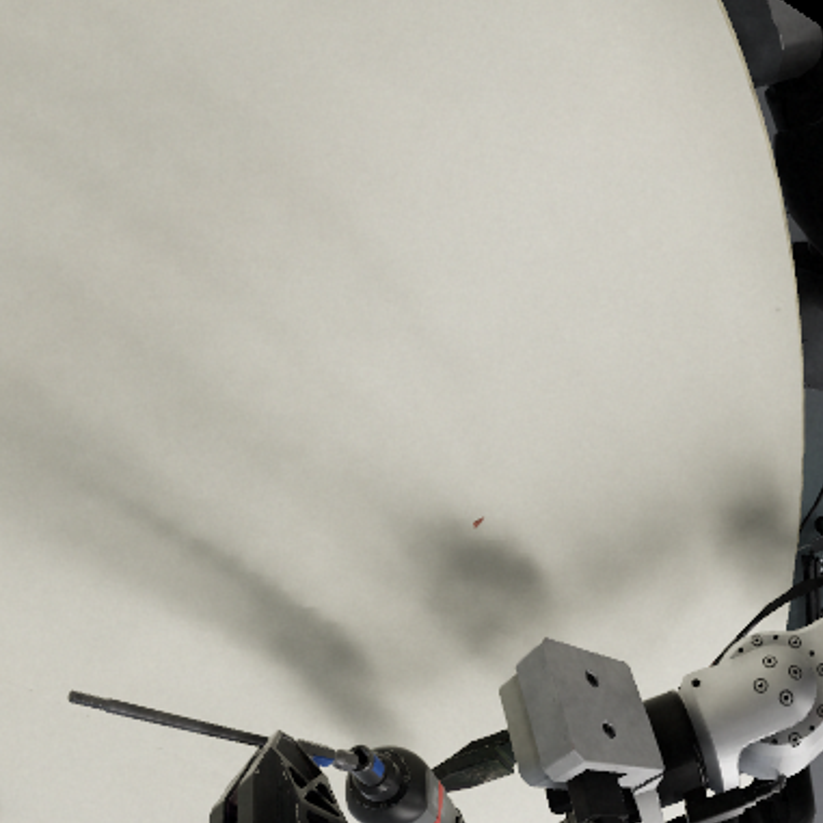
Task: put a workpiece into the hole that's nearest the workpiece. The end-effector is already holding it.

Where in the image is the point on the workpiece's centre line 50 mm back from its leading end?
[236, 735]

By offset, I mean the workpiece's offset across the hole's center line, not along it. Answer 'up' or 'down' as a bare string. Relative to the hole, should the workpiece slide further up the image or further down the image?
up

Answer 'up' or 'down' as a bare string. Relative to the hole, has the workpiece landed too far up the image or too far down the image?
down

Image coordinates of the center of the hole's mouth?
[358, 758]

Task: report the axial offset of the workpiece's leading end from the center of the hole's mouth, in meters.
0.0033 m

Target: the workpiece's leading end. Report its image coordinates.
[352, 762]

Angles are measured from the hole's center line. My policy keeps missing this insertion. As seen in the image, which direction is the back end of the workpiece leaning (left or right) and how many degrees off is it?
Left, 20.2 degrees

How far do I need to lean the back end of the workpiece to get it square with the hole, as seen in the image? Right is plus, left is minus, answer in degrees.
20.2°

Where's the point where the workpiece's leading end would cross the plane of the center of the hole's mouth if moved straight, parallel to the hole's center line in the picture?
[355, 765]

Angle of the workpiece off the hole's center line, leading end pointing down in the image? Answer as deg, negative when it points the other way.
-7.3

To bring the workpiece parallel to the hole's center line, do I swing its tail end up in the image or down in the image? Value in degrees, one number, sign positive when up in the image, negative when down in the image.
7.3

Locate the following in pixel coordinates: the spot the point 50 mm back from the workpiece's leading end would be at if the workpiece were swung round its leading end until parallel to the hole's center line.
[288, 699]
